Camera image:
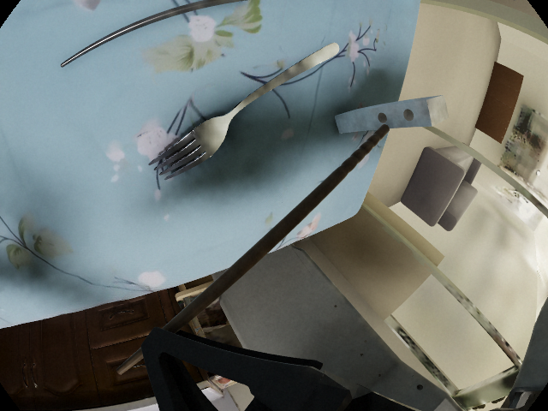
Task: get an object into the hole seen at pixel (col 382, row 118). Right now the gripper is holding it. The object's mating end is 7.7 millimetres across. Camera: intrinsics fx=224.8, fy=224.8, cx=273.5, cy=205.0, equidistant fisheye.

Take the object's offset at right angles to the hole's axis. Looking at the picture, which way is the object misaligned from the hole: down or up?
Down
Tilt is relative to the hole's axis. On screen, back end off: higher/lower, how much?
Lower, 13°
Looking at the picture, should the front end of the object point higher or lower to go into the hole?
lower
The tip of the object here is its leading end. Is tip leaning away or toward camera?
away
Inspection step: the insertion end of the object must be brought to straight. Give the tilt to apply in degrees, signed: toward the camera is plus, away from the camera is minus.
5°
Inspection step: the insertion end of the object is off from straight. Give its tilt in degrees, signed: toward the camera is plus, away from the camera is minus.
-5°
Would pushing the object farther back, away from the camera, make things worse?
No
